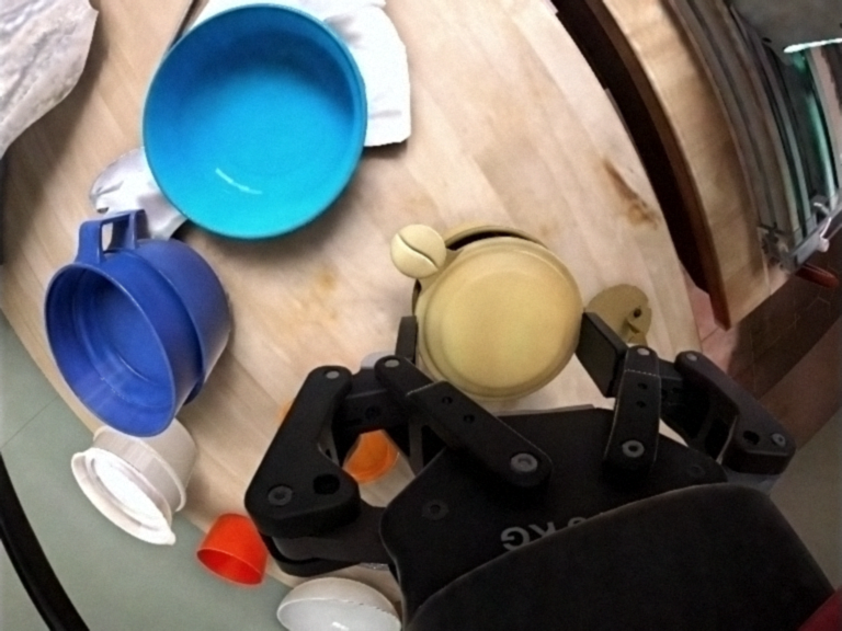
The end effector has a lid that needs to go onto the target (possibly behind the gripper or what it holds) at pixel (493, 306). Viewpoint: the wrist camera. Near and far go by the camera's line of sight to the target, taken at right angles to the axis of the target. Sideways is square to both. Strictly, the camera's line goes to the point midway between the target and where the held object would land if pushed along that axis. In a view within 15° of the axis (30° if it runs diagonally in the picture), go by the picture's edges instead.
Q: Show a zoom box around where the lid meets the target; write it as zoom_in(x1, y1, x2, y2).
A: zoom_in(360, 150, 620, 410)
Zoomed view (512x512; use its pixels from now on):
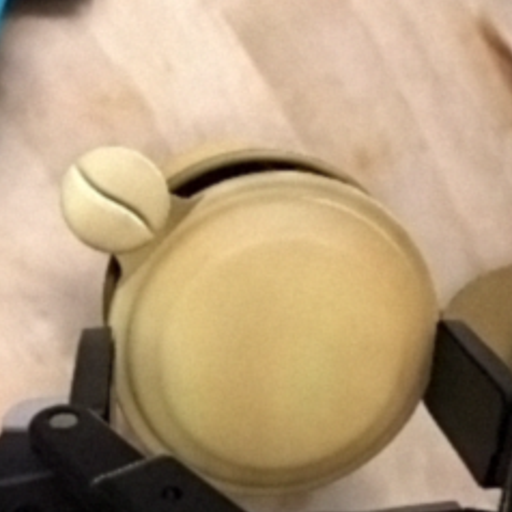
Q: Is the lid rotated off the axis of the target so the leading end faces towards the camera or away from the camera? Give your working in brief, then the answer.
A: If it were straight, the lid would be seen about 28° from end-on
It's seen about 23° from end-on
Its rear end leans 28 - 23 = 5° towards the camera, so its leading end points away from the camera
=> Away
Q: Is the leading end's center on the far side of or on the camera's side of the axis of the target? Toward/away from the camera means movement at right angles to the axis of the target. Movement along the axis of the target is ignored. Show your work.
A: Leading end at (277, 343), target at (262, 308)
Gap along the axis ≈ 5.7 mm
Pushed straight on, it lands at (272, 333)
Its miss has a component of 26.4 px away from the camera
Scale that way ≈ 4.04 px/mm
Offset = 26.4 / 4.04 = 6.5 mm
=> Far side
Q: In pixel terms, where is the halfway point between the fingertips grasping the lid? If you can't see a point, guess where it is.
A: (269, 350)
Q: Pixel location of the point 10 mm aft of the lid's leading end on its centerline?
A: (286, 360)
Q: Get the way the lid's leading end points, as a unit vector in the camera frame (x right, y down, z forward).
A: [0.01, -0.31, 0.95]
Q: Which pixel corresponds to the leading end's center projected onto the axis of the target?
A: (266, 318)
